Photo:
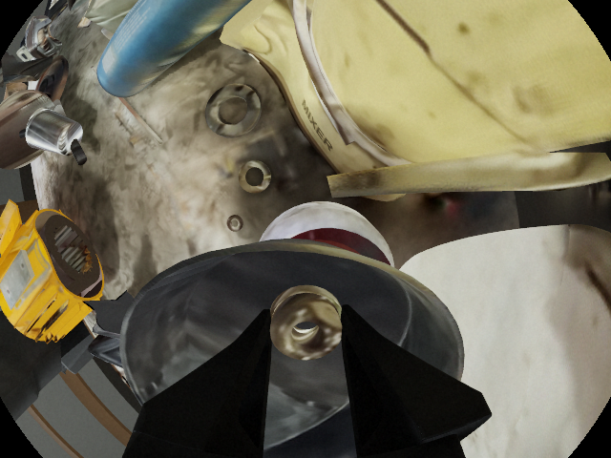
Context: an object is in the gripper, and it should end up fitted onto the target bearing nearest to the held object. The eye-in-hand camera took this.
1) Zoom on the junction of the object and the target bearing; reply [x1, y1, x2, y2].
[240, 260, 370, 390]
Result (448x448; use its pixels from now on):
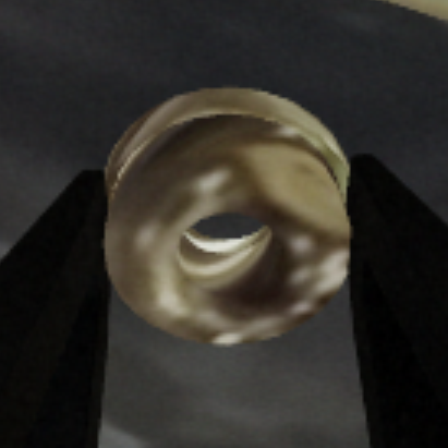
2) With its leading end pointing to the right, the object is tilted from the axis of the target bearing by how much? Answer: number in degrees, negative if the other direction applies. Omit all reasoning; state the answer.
-0.4
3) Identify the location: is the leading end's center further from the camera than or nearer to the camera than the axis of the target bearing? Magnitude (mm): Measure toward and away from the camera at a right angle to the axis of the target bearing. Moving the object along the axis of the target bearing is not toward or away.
4 mm nearer
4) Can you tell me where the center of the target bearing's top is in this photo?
[228, 234]
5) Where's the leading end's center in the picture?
[226, 215]
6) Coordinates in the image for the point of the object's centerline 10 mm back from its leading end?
[228, 254]
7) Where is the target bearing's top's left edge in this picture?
[93, 234]
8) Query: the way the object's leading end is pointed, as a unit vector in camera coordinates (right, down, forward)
[-0.02, -0.19, 0.98]
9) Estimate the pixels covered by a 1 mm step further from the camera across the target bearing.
5.4
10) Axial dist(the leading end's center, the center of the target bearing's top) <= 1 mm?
yes
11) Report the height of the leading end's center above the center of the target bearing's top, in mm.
0
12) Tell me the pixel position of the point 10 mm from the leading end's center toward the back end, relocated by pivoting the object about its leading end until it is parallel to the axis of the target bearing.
[227, 254]
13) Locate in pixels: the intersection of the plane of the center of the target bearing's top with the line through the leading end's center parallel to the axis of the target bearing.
[226, 213]
